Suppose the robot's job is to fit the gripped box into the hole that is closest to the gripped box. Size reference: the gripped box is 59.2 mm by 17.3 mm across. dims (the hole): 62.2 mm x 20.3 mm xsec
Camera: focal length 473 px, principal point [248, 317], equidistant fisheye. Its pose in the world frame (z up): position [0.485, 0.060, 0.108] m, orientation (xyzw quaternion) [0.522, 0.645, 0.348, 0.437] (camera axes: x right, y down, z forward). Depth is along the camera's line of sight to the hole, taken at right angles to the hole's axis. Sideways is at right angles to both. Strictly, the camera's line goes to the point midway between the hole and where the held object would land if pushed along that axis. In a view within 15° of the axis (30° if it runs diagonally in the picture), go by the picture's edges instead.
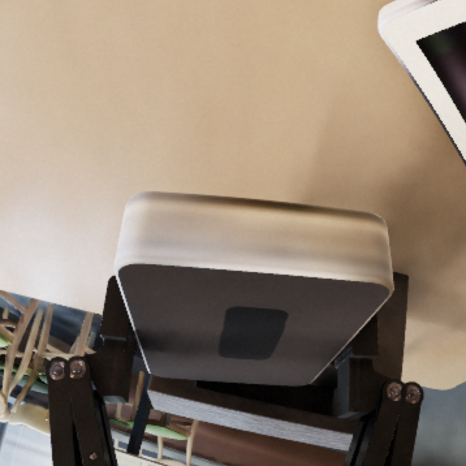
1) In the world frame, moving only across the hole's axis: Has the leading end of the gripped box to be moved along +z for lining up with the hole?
yes
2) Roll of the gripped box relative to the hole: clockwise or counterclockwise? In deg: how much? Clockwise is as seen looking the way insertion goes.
9° counterclockwise
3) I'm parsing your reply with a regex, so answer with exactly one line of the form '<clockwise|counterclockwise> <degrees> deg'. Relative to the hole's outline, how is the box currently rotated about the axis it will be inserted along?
counterclockwise 9 deg
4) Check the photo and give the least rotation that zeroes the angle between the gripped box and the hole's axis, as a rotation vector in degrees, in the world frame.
[0, 1, -1]
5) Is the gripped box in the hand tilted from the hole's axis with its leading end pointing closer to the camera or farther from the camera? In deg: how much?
0°
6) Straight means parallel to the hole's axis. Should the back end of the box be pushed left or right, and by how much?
Right, 2°
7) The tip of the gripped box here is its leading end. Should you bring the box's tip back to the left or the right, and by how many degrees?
The left, 2°
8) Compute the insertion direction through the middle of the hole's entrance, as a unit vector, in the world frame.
[1.00, -0.05, 0.00]
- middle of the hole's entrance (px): [279, 378]
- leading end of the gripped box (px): [230, 360]
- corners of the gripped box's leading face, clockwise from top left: [160, 333], [302, 343], [301, 387], [156, 377]
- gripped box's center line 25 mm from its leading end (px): [236, 338]
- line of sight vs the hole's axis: 18°
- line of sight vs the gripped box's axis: 17°
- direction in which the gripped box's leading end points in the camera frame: [-0.11, 0.37, 0.92]
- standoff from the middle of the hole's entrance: 2.7 mm
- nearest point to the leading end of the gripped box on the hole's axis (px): [280, 377]
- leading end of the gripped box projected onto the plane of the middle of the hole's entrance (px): [230, 362]
